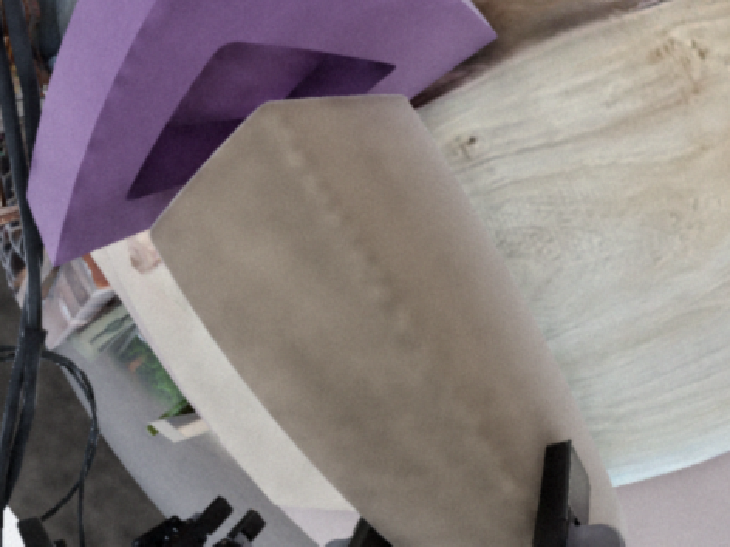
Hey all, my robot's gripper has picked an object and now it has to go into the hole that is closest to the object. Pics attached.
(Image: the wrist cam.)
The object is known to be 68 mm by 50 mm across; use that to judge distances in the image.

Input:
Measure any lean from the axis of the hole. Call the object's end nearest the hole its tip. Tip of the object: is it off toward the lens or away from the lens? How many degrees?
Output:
Toward the lens, 4°

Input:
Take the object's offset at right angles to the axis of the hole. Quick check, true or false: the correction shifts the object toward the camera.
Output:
True

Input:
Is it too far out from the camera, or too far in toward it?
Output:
Too far out from the camera, 2.9 mm.

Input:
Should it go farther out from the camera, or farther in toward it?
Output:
Farther in toward the camera, 2.9 mm.
